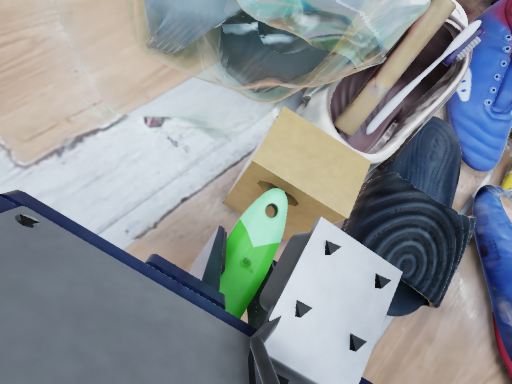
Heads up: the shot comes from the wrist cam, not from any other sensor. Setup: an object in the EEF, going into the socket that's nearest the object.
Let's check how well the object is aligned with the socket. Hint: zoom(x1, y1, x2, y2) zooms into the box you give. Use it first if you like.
zoom(180, 100, 410, 330)
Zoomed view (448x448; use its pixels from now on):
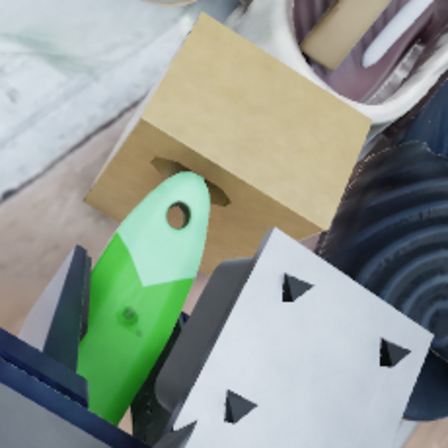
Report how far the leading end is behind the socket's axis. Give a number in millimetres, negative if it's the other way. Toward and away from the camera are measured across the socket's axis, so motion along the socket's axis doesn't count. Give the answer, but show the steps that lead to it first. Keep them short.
Leading end at (195, 175), socket at (190, 182)
Gap along the axis ≈ 4.8 mm
Pushed straight in, it lands at (202, 163)
Its miss has a component of 22.3 px toward the viewer
Scale that way ≈ 1.29 px/mm
Offset = 22.3 / 1.29 = 17.3 mm
Answer: -17.3
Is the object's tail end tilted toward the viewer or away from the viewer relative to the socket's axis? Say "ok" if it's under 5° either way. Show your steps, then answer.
If it were straight, the object would be seen about 66° from end-on
It's seen about 66° from end-on
Its tail end leans 66 - 66 = 0°
Answer: ok
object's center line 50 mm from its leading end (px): (119, 323)
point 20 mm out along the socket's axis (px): (164, 232)
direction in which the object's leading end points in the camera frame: [0.45, -0.82, 0.37]
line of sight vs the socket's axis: 66°
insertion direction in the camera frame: [0.45, -0.81, 0.37]
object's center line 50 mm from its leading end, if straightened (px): (119, 322)
